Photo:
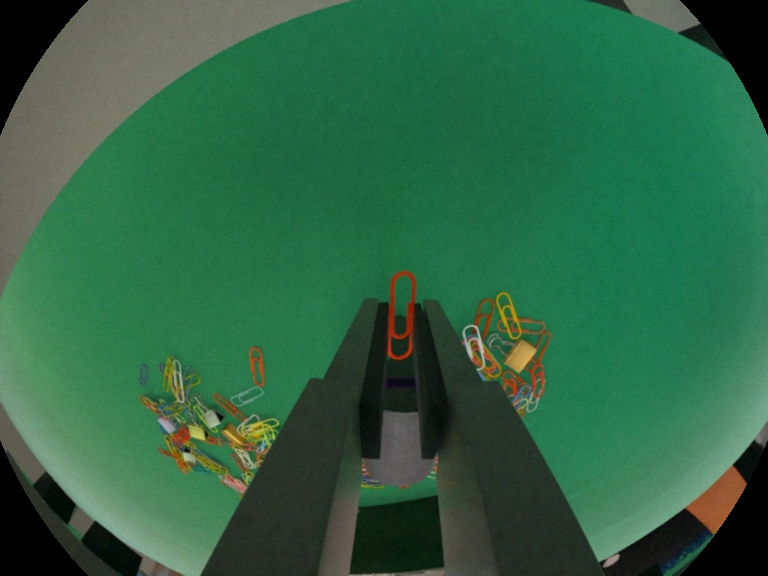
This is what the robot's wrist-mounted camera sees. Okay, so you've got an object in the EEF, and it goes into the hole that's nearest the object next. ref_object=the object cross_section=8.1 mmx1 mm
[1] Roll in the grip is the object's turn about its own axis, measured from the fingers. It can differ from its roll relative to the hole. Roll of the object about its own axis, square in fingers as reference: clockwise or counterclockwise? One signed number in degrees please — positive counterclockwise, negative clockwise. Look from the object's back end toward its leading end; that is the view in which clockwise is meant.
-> 15

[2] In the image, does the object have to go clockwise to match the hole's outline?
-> Yes.

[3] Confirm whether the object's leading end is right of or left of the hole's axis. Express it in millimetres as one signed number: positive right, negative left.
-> -1.6

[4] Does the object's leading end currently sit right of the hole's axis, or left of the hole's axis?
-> left

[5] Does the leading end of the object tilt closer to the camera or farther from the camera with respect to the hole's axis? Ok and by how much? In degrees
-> 0°

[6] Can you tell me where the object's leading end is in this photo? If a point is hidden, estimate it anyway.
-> (399, 359)

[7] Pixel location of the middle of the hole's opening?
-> (403, 382)

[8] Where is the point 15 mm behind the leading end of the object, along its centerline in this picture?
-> (401, 314)

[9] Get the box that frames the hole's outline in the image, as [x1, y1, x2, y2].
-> [385, 378, 421, 386]

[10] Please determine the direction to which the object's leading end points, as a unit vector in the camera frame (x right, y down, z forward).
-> [0.00, 0.95, 0.31]

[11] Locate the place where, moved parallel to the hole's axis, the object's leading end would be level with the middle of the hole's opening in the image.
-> (398, 382)

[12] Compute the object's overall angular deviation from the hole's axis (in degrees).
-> 0
